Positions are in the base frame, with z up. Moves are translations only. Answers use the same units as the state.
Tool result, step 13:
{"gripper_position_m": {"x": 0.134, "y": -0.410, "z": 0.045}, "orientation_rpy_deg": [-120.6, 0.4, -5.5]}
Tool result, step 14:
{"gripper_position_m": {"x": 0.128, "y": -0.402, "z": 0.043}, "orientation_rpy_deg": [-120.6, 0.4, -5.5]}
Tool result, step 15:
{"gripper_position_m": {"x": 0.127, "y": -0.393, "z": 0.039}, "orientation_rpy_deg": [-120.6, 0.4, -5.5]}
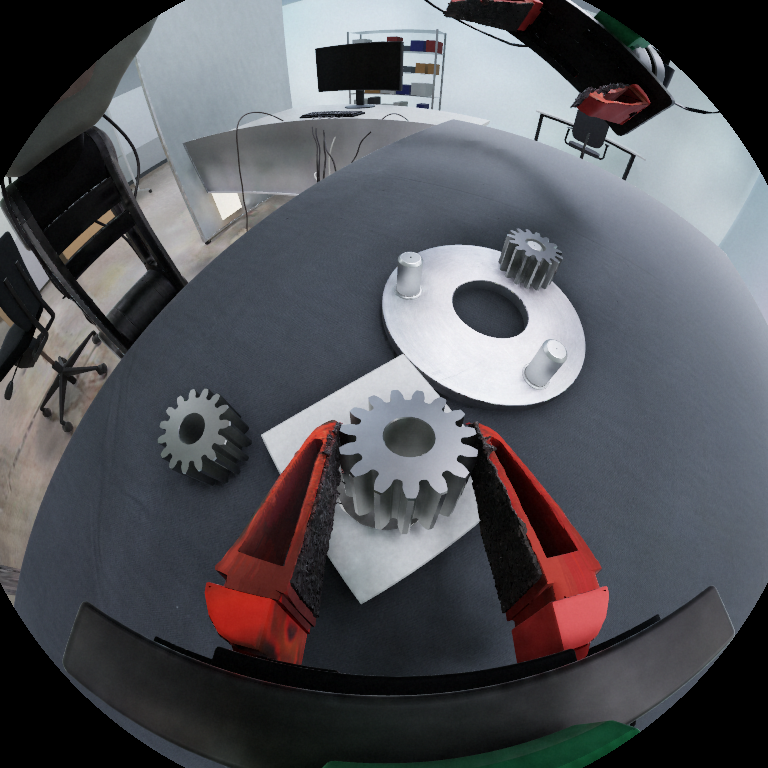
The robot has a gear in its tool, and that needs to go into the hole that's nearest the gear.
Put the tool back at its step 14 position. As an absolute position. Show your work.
Now at {"x": 0.127, "y": -0.393, "z": 0.039}
Move by {"x": 0.001, "y": -0.009, "z": 0.004}
x: 0.127 + 0.001 = 0.128
y: -0.393 - 0.009 = -0.402
z: 0.039 + 0.004 = 0.043
Final answer: {"x": 0.128, "y": -0.402, "z": 0.043}

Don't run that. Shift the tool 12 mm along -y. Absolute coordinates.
{"x": 0.127, "y": -0.405, "z": 0.039}
